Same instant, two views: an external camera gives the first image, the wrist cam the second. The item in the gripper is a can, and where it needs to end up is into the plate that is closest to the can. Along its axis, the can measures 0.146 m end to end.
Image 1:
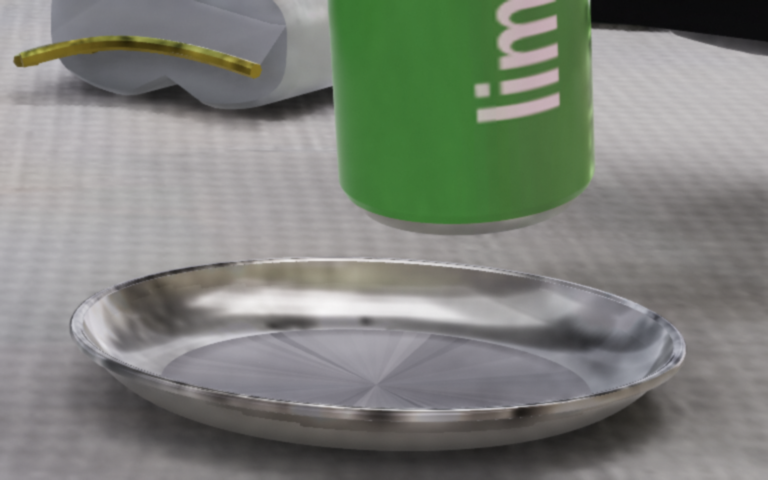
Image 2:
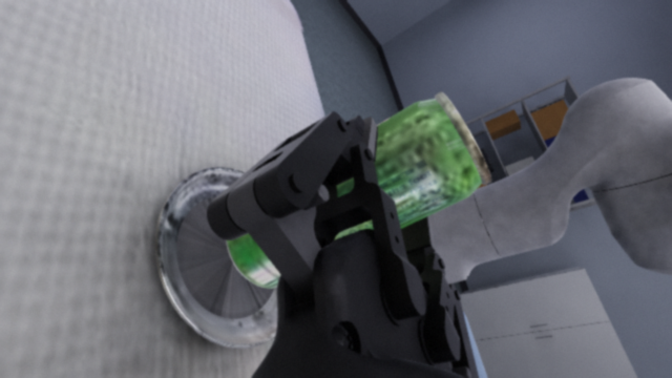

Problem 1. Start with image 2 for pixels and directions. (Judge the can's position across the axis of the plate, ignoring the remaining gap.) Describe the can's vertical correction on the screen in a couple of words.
Move it up
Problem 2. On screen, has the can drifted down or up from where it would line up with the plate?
Down
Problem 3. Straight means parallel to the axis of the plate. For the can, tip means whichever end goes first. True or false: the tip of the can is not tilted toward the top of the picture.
True
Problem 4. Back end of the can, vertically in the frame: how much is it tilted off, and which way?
5.4°, up
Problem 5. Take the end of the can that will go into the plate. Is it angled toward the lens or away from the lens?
Toward the lens
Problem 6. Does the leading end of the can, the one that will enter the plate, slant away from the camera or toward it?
toward
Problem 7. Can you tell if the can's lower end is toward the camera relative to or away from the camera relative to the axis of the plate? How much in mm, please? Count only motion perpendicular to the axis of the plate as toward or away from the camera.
Toward, 21 mm
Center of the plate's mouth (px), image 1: x=378, y=326
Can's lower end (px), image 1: x=467, y=197
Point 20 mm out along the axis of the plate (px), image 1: x=382, y=238
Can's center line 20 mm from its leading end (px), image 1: x=463, y=111
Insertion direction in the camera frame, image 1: [-0.04, 0.98, 0.22]
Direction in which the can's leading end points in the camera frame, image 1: [0.05, 0.93, 0.36]
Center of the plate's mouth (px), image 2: x=246, y=249
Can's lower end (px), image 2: x=253, y=249
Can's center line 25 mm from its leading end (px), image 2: x=283, y=233
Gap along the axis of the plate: 28 mm
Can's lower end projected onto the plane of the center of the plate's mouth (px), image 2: x=226, y=260
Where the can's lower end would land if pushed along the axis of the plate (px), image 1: x=461, y=318
